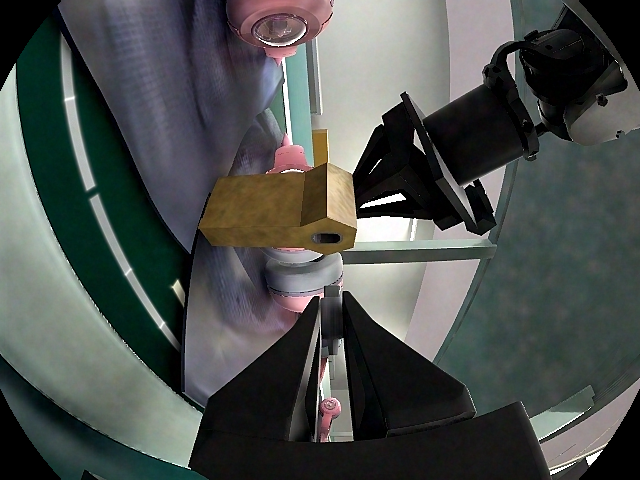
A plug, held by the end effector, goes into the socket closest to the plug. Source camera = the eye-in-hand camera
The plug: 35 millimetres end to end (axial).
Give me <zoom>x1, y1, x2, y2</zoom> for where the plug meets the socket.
<zoom>240, 200, 430, 390</zoom>
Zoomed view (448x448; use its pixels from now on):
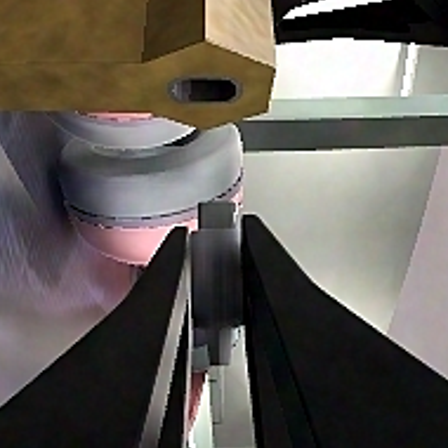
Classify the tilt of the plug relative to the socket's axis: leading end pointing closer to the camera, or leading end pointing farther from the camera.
Closer
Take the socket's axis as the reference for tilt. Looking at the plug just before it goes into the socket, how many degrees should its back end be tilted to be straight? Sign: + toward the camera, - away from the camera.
+5°
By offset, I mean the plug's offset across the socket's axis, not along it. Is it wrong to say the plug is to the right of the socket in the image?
No
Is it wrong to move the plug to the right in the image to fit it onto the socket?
Yes
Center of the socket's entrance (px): (205, 90)
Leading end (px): (216, 203)
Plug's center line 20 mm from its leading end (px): (218, 295)
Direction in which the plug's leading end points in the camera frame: [0.00, -0.86, 0.51]
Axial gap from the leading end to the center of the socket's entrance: 2.83 cm
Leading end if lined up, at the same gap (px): (204, 199)
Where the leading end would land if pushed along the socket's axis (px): (216, 95)
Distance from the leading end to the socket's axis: 0.32 cm
